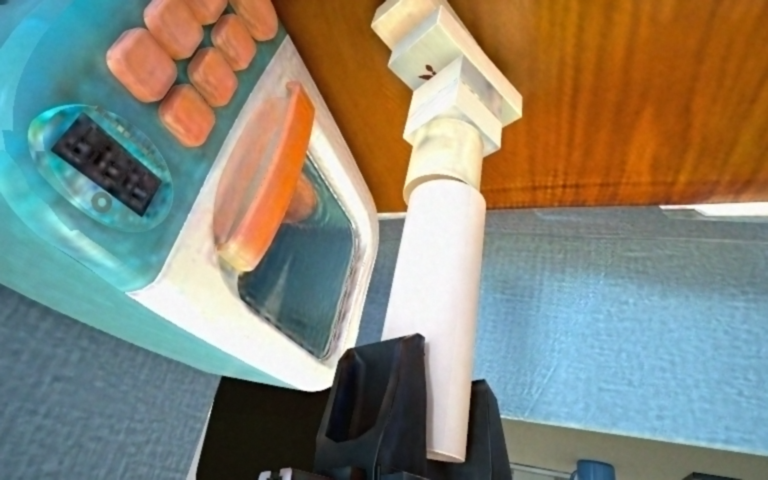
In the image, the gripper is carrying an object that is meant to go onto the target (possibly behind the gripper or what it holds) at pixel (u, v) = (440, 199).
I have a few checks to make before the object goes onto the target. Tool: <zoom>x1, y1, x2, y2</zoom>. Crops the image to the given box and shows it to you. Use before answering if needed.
<zoom>280, 120, 550, 390</zoom>
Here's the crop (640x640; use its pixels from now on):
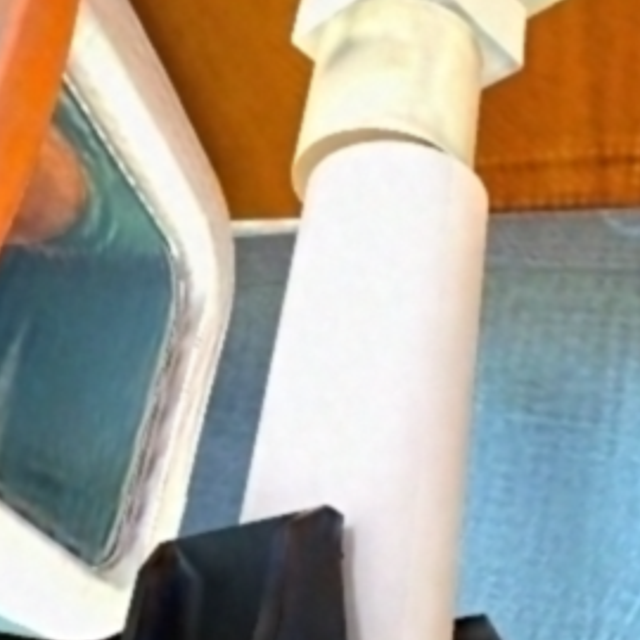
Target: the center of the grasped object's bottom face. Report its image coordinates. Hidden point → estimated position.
[396, 198]
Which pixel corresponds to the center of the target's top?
[379, 188]
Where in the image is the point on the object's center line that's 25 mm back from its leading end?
[377, 328]
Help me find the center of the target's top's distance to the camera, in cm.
16.4 cm
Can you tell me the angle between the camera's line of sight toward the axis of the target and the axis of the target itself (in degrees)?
52
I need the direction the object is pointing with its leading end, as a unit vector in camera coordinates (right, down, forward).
[0.19, -0.84, 0.50]
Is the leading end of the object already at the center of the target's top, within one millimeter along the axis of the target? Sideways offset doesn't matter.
yes
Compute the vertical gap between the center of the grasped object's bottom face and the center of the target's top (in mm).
0.4
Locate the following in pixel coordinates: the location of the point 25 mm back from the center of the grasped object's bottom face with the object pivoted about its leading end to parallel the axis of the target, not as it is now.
[377, 326]
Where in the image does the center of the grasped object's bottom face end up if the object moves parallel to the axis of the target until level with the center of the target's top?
[396, 196]
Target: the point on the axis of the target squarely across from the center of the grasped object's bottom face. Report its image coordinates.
[379, 189]
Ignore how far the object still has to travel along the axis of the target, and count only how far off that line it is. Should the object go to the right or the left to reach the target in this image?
The left
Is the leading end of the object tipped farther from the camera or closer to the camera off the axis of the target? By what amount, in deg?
1 deg closer
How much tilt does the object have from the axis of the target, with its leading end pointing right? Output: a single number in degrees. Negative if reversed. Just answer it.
0
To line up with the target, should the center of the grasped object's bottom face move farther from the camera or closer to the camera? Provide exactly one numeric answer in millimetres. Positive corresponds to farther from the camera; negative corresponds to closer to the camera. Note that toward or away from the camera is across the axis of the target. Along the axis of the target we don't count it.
-1.6
